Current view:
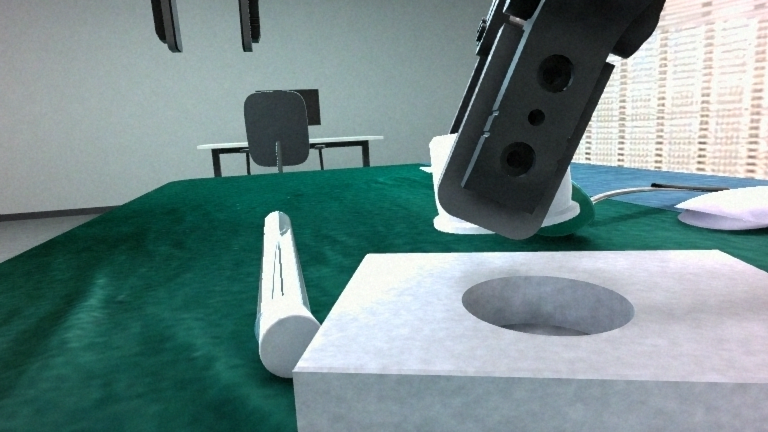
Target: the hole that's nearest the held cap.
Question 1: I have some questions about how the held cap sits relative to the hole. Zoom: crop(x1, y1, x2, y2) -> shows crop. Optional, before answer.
crop(330, 82, 680, 432)
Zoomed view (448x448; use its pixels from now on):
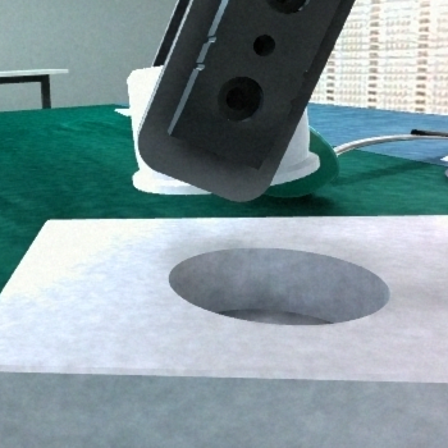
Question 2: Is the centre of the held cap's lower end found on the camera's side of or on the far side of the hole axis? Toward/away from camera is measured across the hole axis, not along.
far side
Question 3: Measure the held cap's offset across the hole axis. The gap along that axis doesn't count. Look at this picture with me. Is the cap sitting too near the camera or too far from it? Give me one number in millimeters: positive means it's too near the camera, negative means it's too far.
-13 mm
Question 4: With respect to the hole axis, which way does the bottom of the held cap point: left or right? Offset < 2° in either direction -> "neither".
right
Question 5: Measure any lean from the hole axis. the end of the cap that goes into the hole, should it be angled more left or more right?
left
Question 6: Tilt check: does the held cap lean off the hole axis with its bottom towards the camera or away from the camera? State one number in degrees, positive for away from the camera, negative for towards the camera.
0
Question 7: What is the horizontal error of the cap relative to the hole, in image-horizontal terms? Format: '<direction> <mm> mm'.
left 9 mm
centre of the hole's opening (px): [273, 280]
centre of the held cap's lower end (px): [222, 173]
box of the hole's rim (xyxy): [168, 247, 389, 325]
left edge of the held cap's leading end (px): [135, 181]
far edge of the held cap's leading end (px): [225, 157]
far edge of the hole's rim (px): [269, 247]
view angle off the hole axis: 69°
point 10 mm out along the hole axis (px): [273, 224]
